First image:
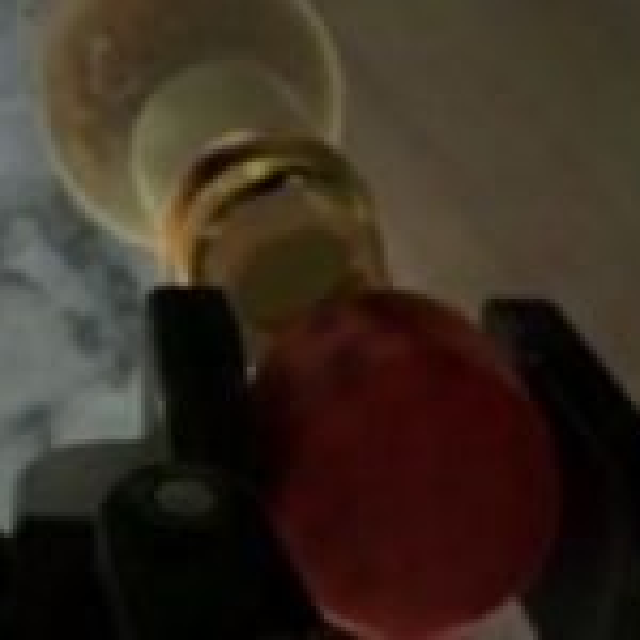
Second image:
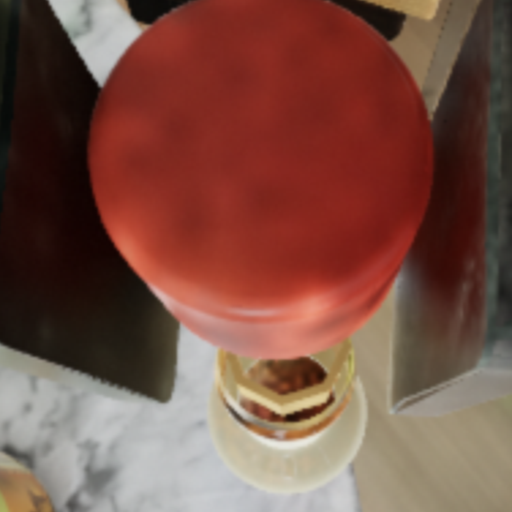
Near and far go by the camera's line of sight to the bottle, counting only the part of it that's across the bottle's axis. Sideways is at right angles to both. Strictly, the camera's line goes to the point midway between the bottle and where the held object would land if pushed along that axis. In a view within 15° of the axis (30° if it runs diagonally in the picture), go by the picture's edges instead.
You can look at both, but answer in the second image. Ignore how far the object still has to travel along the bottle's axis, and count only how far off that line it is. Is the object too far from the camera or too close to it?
Too far from the camera, by 2 mm.

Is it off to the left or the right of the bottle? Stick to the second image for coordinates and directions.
left

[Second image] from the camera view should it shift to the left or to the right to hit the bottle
to the right

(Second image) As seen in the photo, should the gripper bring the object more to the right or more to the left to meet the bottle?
It should bring it more to the right.
